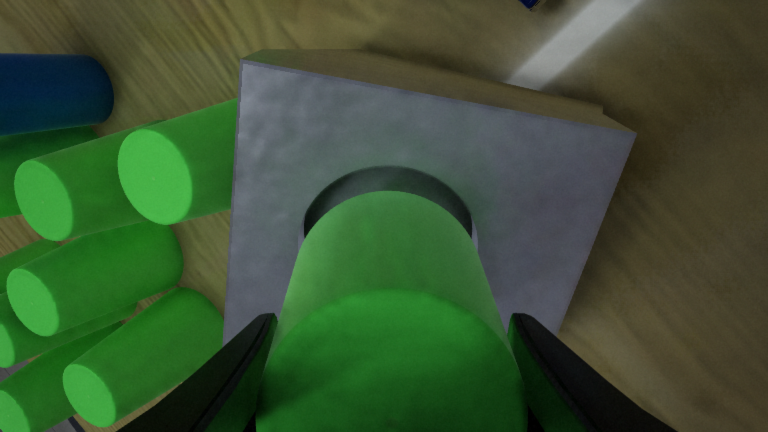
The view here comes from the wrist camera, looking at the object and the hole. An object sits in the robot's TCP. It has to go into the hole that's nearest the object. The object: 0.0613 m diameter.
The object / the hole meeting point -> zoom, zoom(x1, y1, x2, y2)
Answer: zoom(80, 2, 510, 432)
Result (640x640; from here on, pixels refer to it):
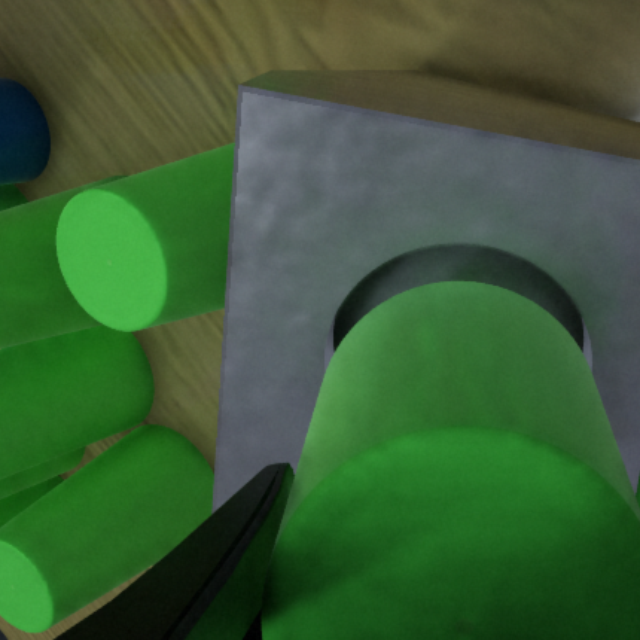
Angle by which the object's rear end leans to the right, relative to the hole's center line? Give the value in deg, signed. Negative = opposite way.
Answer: 0.4
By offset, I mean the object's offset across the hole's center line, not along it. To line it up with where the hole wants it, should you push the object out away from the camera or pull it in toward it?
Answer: Pull in
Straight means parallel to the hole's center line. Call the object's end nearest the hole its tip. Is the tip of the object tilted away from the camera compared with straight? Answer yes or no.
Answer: yes
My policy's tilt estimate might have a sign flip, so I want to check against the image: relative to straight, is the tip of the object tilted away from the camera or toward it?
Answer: The tip is tilted away from the camera.
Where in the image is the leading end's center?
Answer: (458, 421)
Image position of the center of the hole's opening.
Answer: (458, 370)
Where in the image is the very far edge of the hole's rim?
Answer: (457, 480)
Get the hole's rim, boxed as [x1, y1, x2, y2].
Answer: [324, 243, 592, 480]
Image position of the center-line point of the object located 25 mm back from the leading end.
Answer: (459, 456)
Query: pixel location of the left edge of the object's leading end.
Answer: (317, 421)
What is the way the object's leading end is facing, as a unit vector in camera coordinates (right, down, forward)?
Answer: [0.00, -0.12, 0.99]
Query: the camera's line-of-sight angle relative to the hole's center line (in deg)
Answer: 28.1
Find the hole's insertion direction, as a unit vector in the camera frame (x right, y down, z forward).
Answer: [0.01, -0.41, 0.91]
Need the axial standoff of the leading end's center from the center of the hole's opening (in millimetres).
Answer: 21.8
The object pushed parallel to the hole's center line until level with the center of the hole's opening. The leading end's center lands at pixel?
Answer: (458, 374)
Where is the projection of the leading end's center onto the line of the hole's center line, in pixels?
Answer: (457, 417)
